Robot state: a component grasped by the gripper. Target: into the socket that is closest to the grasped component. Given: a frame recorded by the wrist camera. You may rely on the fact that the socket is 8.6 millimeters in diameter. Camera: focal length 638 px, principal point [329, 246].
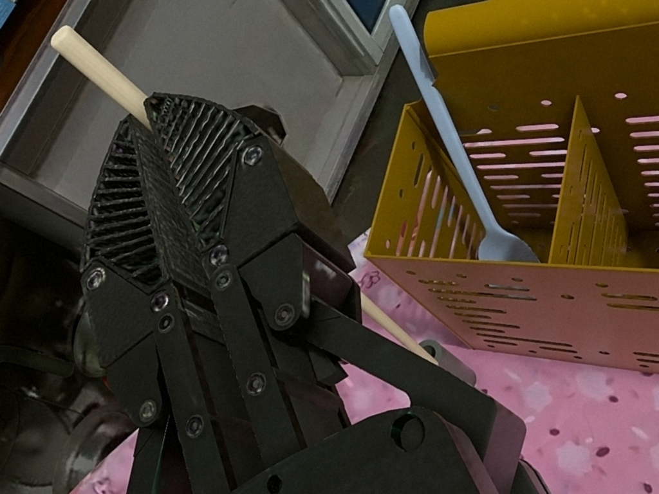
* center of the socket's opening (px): [427, 353]
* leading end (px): [435, 365]
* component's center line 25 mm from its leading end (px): [411, 345]
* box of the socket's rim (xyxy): [419, 345, 435, 362]
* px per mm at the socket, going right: 1.9
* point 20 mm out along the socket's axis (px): [410, 341]
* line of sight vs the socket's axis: 28.7°
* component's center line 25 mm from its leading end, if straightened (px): [414, 350]
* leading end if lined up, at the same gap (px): [427, 353]
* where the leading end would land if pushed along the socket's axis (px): [435, 366]
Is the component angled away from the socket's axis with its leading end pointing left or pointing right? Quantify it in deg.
right, 2.4°
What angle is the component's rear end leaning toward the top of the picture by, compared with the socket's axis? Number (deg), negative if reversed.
6.9
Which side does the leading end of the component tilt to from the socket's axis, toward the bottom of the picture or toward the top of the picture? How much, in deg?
down, 6.9°
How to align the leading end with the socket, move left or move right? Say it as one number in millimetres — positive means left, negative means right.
3.7
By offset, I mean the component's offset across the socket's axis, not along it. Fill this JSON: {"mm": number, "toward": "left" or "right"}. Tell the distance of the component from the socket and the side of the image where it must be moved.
{"mm": 3.7, "toward": "left"}
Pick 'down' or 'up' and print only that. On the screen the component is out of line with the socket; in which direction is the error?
down
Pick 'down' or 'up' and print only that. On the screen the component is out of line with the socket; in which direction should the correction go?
up
